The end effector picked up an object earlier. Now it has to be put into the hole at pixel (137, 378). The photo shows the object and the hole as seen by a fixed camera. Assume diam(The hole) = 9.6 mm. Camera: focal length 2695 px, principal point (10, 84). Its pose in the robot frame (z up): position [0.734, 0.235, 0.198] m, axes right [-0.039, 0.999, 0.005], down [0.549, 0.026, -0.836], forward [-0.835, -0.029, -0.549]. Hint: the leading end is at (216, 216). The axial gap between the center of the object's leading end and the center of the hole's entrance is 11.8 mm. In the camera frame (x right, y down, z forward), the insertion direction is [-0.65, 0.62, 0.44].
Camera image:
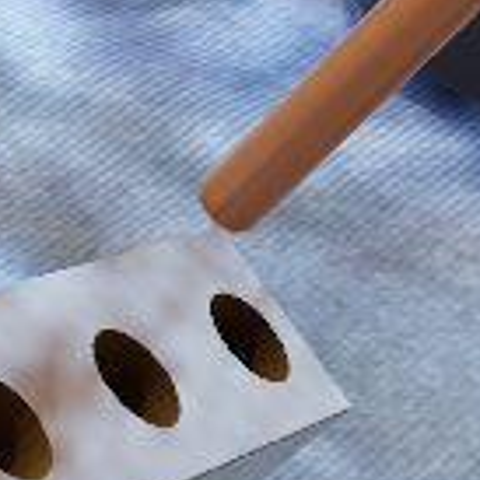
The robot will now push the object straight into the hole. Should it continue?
No. Tilt the object's back end 4° toward the bottom of the picture and 8° nearer to the camera, pivoting on its leading end. Shift the object 5.7 mm toward the bottom of the picture and 6.2 mm nearer to the camera. Then guide it straight in.
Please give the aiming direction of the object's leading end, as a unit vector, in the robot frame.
[0.15, -0.65, -0.74]
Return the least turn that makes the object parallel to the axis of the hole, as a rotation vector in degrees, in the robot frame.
[1, 7, -6]
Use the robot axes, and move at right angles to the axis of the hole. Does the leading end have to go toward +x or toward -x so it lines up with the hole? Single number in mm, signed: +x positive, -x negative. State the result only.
8.1
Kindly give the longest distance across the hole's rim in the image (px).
121 px
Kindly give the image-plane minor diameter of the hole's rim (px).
56 px
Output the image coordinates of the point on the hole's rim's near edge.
(115, 397)
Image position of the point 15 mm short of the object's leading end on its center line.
(345, 88)
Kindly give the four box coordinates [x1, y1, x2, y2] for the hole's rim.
[92, 328, 181, 428]
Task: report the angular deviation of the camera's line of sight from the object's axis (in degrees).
73°
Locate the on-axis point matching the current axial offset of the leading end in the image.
(238, 292)
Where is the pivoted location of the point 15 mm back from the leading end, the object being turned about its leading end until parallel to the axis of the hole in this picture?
(347, 102)
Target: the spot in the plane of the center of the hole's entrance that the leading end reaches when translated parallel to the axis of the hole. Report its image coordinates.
(118, 301)
